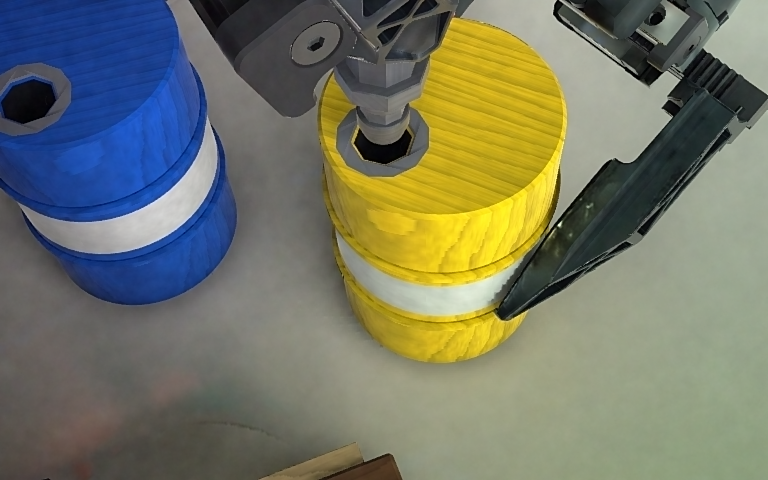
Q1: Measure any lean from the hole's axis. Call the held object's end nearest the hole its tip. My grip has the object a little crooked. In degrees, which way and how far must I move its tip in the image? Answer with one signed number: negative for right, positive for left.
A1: -2°
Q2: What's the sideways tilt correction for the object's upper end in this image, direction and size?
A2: Left, 2°
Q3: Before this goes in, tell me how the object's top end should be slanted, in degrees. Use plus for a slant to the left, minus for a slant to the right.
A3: +2°
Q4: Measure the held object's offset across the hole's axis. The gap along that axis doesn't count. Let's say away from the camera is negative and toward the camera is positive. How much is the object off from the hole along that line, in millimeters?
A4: +1.8 mm
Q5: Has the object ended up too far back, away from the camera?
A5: No
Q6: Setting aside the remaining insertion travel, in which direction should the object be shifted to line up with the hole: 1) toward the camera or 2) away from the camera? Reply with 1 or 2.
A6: 2
